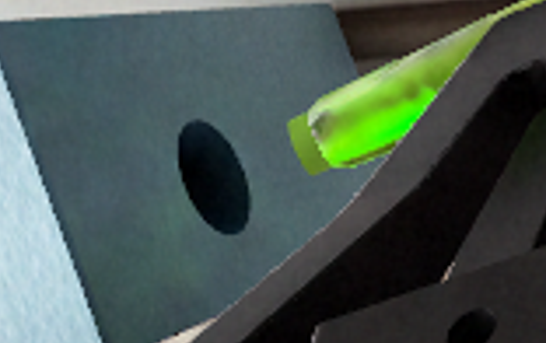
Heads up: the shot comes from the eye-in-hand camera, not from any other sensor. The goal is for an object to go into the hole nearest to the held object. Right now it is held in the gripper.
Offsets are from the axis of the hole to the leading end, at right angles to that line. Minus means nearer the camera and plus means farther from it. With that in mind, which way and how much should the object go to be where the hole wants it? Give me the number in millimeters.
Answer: +6 mm
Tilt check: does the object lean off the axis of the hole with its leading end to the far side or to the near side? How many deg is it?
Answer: near side, 10 deg
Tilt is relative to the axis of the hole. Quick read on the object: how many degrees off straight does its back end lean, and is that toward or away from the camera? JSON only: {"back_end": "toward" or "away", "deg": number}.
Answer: {"back_end": "away", "deg": 10}
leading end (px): [300, 148]
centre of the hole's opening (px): [215, 177]
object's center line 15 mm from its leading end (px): [419, 97]
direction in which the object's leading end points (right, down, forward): [-0.92, 0.39, 0.09]
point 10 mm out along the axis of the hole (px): [285, 148]
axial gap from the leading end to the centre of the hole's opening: 15 mm
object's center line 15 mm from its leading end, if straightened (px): [414, 101]
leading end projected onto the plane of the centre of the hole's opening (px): [193, 192]
